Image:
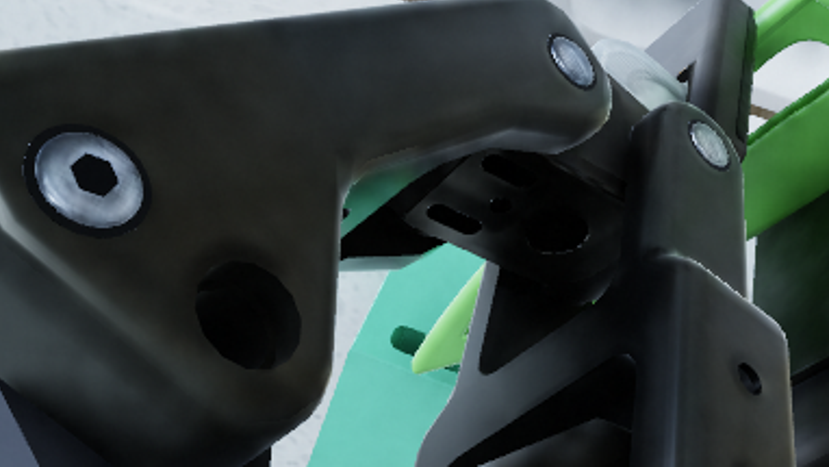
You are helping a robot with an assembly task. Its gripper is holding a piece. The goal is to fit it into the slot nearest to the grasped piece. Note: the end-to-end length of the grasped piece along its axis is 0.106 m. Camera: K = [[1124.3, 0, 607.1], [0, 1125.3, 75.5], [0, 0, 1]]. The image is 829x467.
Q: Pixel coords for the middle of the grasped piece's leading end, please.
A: (417, 364)

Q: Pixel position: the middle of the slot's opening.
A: (434, 350)

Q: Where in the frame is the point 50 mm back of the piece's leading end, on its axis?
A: (652, 213)

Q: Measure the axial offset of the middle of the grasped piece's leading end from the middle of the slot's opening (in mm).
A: 5.8 mm

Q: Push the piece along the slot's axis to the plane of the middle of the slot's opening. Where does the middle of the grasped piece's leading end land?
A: (407, 388)

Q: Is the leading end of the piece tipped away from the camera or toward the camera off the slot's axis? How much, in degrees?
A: away, 2°

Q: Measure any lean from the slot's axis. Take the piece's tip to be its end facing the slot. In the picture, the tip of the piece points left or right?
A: left

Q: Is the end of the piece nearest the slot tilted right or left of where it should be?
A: left

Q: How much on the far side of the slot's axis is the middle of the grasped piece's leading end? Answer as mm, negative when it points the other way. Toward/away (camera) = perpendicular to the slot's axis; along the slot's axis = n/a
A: -10.5

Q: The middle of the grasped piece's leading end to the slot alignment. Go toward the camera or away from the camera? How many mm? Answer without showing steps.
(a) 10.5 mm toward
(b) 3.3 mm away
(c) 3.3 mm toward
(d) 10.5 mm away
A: d

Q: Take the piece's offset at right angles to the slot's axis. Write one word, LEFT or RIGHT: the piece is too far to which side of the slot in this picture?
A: LEFT
